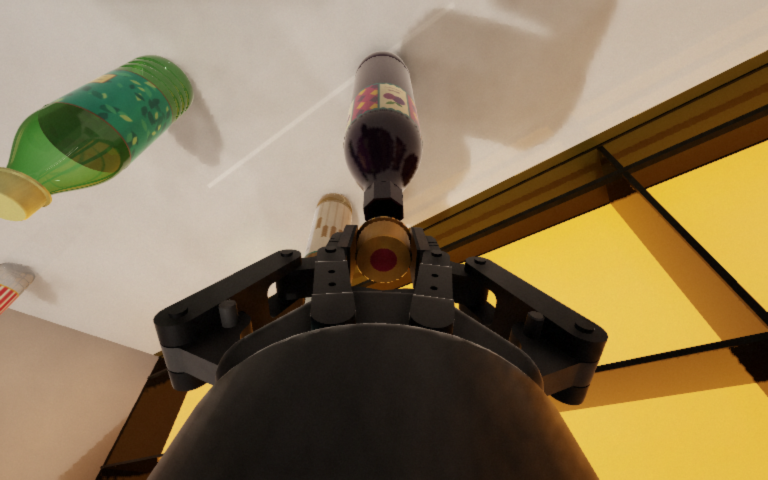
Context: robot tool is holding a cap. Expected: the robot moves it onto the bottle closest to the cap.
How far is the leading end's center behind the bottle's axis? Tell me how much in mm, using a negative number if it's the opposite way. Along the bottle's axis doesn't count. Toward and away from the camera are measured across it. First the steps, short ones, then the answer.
Leading end at (383, 242), bottle at (383, 213)
Gap along the axis ≈ 20.9 mm
Pushed straight on, it lands at (383, 218)
Its miss has a component of 4.7 px away from the viewer
Scale that way ≈ 1.2 px/mm
Offset = 4.7 / 1.2 = 3.9 mm
Answer: 3.9

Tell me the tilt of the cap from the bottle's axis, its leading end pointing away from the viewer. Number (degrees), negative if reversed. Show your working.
If it were straight, the cap would be seen about 47° from end-on
It's seen about 27° from end-on
Its tail end leans 47 - 27 = 20° toward the viewer, so its leading end points away from the viewer
Answer: 20
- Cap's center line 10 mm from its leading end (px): (383, 250)
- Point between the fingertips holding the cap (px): (383, 245)
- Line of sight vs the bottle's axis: 41°
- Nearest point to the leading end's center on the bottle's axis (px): (383, 237)
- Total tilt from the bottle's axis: 20°
